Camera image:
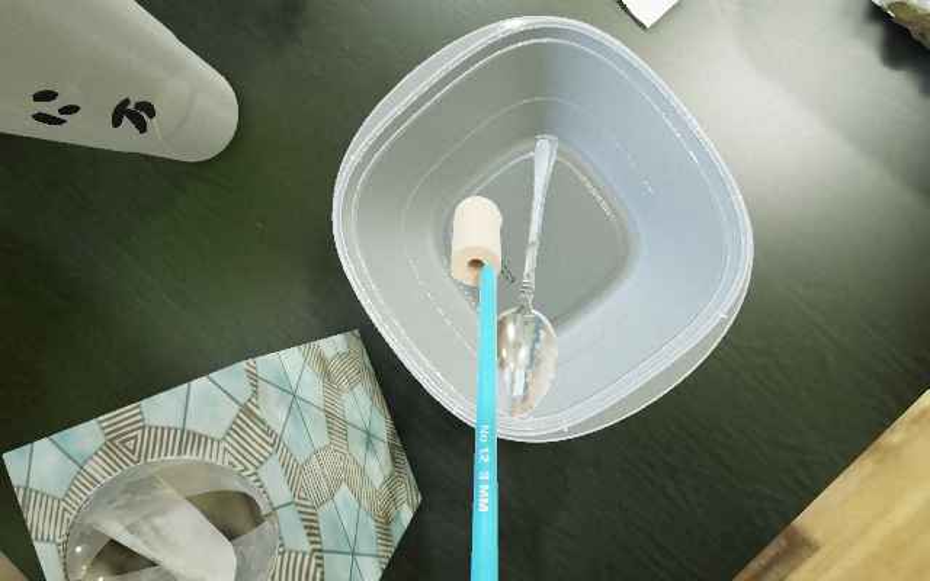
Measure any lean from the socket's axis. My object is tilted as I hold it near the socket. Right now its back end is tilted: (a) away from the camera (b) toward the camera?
a
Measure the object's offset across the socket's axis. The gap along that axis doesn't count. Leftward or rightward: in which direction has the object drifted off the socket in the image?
Rightward
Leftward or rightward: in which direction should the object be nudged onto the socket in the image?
Leftward
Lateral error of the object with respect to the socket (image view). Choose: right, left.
Right
